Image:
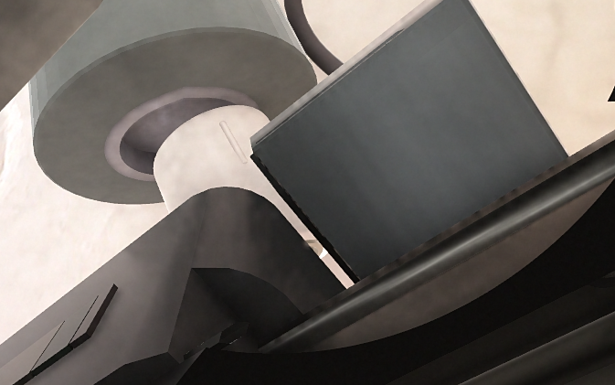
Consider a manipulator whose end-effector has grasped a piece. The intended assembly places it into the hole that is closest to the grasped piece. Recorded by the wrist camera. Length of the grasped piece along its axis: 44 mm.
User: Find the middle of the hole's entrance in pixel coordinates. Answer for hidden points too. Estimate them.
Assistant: x=185, y=141

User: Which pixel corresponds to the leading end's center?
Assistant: x=213, y=151

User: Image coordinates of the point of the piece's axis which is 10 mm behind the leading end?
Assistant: x=225, y=174

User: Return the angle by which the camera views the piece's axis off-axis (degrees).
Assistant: 55.6

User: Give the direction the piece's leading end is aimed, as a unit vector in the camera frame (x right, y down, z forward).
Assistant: [-0.39, -0.76, 0.53]

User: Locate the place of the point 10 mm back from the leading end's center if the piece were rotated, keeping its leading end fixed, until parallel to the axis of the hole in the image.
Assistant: x=221, y=177

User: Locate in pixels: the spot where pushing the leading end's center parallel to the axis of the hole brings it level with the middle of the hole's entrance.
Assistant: x=208, y=137

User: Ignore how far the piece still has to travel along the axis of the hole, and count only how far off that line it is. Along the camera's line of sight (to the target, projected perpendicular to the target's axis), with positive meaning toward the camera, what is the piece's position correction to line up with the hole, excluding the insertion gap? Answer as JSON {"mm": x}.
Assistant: {"mm": 2}

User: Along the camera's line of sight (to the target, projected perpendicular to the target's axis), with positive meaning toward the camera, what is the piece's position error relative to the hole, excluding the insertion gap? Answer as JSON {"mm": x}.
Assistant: {"mm": -2}

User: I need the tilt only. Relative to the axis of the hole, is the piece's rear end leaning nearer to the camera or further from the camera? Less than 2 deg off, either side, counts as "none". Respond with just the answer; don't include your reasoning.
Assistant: nearer

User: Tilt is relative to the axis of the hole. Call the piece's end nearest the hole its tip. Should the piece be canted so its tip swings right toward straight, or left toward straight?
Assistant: Right

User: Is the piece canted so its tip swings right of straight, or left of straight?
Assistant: Left
